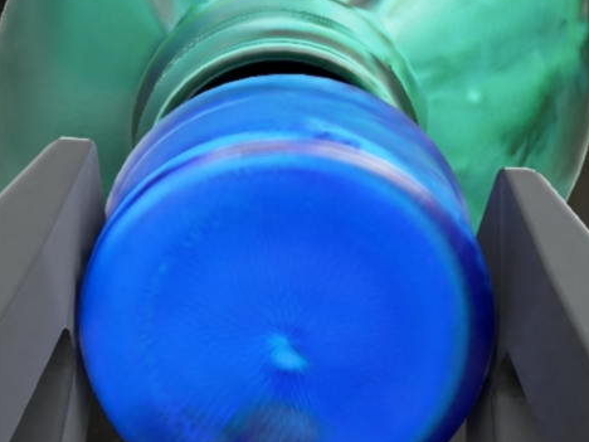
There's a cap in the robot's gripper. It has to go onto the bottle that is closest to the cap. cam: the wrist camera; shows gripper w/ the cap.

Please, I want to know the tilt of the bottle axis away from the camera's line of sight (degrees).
15 degrees
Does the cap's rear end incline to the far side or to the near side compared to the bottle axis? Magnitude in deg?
0 degrees
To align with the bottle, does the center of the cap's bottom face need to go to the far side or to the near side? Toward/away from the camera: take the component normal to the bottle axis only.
Near side
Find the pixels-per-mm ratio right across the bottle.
10.0
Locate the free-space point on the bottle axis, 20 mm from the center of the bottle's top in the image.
x=279, y=248
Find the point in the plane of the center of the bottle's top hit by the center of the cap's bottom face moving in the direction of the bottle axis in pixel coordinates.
x=285, y=235
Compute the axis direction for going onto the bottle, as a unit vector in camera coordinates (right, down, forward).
[0.00, -0.32, 0.95]
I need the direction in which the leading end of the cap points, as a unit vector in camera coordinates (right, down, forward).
[0.00, -0.31, 0.95]
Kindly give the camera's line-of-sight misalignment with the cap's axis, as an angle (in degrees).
19 degrees
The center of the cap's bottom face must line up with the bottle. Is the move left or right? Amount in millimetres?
Left, 1 mm
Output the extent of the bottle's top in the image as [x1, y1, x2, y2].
[142, 45, 414, 308]
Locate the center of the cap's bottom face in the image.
x=286, y=254
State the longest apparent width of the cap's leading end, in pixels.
362 px
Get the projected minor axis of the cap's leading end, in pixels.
341 px
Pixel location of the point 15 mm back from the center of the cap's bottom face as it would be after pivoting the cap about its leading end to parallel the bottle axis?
x=287, y=316
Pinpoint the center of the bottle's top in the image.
x=278, y=182
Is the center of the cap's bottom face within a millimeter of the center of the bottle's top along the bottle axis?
No
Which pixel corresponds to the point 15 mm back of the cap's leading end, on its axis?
x=286, y=315
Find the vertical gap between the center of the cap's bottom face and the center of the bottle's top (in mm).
5 mm
